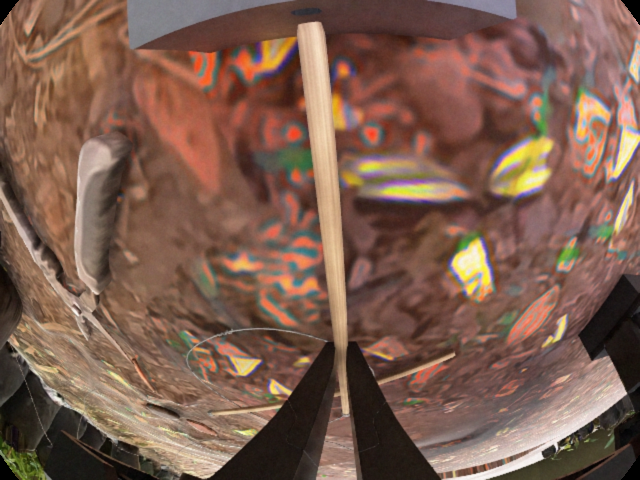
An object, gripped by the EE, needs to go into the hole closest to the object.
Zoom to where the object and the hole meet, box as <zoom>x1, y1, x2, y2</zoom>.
<zoom>220, 0, 410, 190</zoom>
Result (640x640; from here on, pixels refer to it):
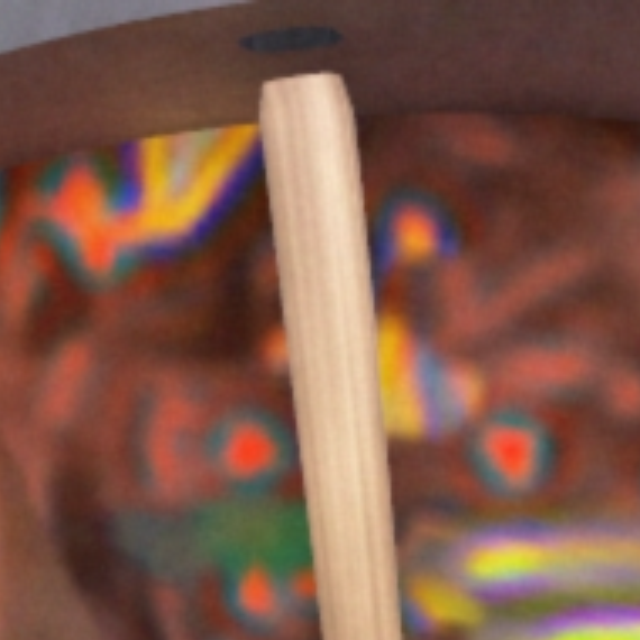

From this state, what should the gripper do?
Swing the object's back end 3 degrees left and 4 degrees to the near side, pivoting on its leading end. Shift the object 0.6 mm left and 1.5 mm to the far side. Then guide it straight in.
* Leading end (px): (303, 80)
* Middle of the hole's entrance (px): (290, 39)
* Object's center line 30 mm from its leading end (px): (354, 552)
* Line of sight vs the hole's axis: 74 degrees
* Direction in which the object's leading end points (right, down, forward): [-0.10, -0.79, -0.60]
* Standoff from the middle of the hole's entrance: 3.1 mm
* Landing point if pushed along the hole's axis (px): (299, 32)
